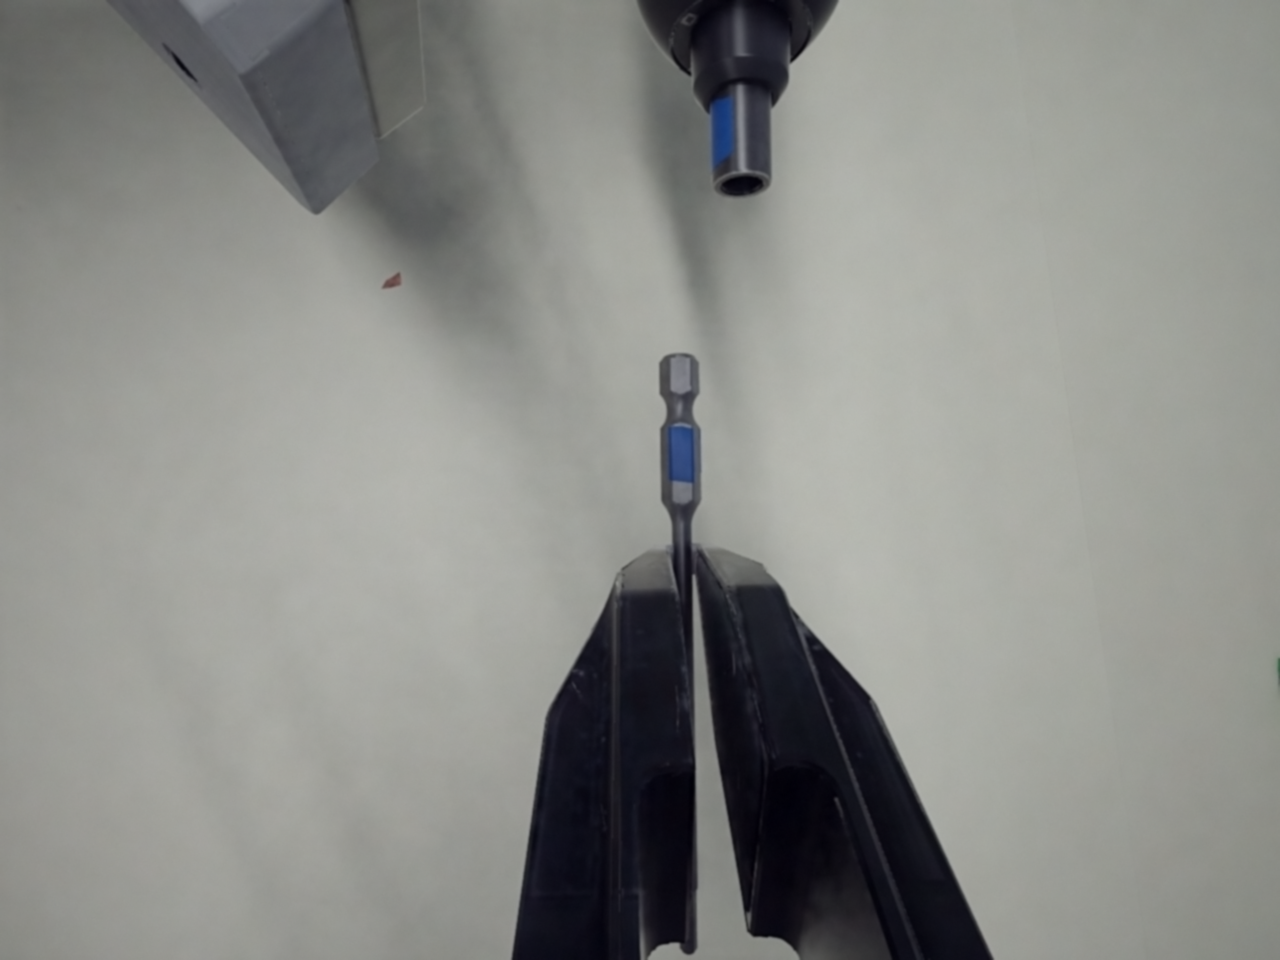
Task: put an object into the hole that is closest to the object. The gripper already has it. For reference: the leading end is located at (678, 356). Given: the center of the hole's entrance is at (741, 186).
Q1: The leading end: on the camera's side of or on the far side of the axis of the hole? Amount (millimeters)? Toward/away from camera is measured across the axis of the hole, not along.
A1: 0.9 mm to the far side
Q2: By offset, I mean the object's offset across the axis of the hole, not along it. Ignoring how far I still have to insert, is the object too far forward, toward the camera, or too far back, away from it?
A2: It's too far back.
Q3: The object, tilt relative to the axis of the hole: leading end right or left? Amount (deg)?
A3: 0 deg
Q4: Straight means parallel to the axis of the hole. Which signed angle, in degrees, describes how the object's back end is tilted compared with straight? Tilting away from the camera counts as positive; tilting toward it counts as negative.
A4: -4°
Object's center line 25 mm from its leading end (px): (681, 498)
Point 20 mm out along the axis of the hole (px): (743, 303)
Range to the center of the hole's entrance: 11.8 cm
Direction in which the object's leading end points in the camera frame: [-0.01, -1.00, 0.06]
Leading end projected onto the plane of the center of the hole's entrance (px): (676, 193)
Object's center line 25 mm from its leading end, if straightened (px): (681, 498)
